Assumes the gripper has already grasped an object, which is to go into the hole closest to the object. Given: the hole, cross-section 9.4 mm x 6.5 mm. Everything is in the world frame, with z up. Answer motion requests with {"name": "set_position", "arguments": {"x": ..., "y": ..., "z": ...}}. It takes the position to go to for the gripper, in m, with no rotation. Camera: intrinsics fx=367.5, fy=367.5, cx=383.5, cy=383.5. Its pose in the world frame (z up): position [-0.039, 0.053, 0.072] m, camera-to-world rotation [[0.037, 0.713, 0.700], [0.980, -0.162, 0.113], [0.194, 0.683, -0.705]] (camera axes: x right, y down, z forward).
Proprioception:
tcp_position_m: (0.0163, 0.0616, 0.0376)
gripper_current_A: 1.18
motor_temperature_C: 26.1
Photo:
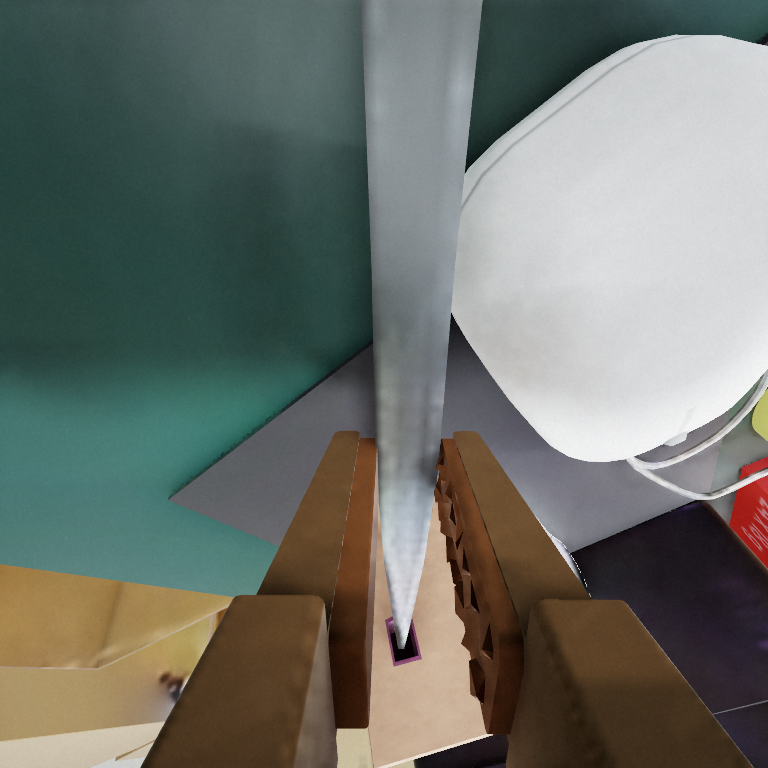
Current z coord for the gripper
0.0376 m
